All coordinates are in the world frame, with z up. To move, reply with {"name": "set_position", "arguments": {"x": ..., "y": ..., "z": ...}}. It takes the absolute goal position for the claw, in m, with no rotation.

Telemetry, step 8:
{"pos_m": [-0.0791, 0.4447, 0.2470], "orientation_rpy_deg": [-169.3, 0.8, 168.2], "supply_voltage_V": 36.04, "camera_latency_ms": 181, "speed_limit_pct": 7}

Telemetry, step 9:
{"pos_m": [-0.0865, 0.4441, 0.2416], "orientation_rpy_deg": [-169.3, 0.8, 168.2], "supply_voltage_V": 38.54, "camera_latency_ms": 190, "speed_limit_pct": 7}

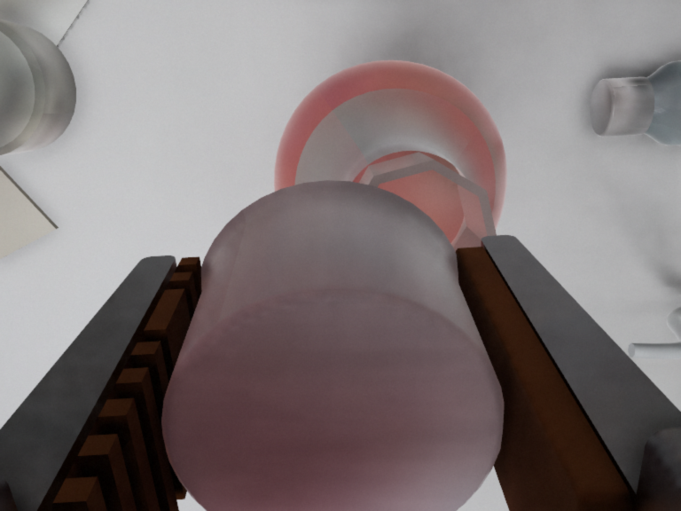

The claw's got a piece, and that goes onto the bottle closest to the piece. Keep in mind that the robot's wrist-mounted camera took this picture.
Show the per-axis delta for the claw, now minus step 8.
[-0.0074, -0.0006, -0.0054]
